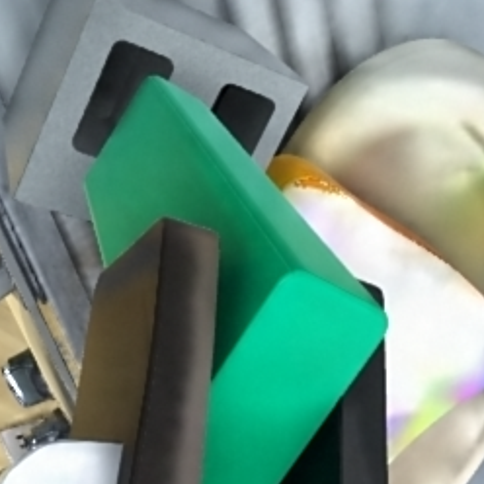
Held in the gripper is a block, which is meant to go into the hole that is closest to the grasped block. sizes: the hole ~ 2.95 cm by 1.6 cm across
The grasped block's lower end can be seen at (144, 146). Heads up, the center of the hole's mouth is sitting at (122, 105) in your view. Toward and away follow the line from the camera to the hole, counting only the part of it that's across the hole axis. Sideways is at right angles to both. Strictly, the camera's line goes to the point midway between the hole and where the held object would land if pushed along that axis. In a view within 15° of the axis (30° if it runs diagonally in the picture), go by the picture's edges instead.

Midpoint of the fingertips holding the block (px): (236, 280)
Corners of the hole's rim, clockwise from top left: (116, 36), (177, 61), (129, 168), (68, 148)
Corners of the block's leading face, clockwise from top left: (149, 70), (210, 105), (140, 217), (78, 186)
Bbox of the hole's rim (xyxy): [68, 36, 177, 168]
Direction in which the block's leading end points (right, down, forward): [-0.25, -0.35, 0.90]
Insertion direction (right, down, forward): [-0.28, -0.42, 0.86]
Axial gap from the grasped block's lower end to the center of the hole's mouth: 26.1 mm
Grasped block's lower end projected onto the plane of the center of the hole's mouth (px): (123, 104)

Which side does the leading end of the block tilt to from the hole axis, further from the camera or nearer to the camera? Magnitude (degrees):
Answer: Further, 5 degrees

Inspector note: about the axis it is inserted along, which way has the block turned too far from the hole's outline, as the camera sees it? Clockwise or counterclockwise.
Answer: clockwise

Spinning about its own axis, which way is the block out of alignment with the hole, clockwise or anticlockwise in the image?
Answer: It's out clockwise.

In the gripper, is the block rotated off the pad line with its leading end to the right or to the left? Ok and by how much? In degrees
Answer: Right, 1 degree
